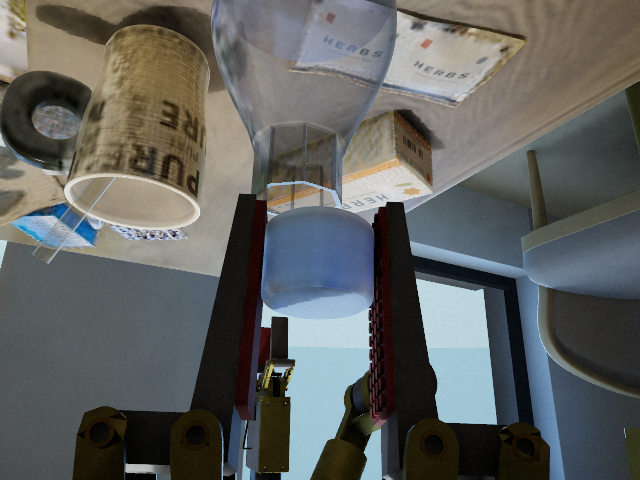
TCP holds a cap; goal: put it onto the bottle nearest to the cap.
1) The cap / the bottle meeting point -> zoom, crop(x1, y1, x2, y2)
crop(160, 110, 420, 370)
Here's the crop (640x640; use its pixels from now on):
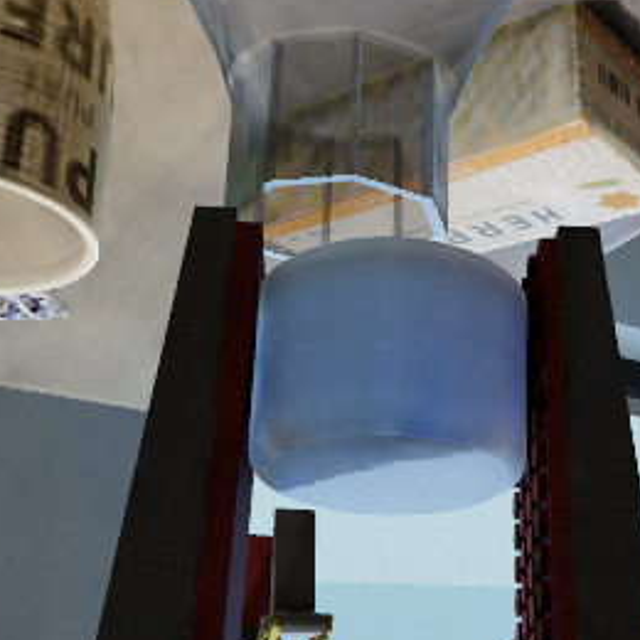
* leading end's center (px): (392, 299)
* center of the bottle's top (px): (337, 226)
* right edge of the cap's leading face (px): (525, 305)
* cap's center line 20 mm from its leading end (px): (387, 457)
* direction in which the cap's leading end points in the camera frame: [0.03, -0.89, 0.45]
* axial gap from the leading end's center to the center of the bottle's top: 7.4 mm
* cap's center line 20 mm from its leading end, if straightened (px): (387, 462)
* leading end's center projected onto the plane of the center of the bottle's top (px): (393, 243)
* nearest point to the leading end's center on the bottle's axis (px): (334, 283)

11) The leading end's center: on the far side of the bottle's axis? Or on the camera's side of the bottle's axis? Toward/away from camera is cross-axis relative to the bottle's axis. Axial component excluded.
far side

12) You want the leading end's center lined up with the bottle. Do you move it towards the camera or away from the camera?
towards

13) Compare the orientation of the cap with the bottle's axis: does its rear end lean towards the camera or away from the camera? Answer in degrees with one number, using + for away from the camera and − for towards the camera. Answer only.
-5

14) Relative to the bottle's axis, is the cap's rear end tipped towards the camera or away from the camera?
towards

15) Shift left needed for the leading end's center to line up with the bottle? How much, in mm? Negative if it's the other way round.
6.8

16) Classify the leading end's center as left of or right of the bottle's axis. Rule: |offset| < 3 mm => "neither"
right
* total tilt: 5°
